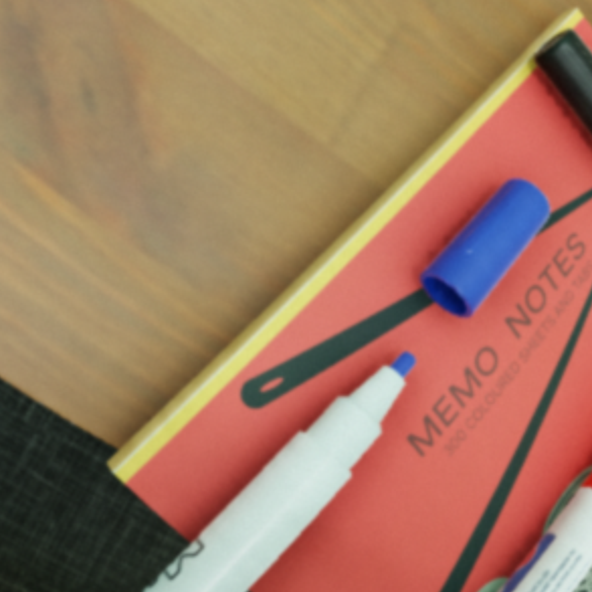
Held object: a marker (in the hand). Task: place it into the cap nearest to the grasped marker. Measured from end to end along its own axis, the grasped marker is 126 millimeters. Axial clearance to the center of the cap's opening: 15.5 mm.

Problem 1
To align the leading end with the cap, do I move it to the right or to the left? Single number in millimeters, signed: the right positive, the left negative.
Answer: -3.1
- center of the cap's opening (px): (445, 295)
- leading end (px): (411, 355)
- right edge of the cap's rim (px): (465, 313)
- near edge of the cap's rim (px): (452, 287)
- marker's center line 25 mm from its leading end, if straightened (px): (336, 438)
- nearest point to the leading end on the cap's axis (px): (402, 344)
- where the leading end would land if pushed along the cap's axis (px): (453, 306)
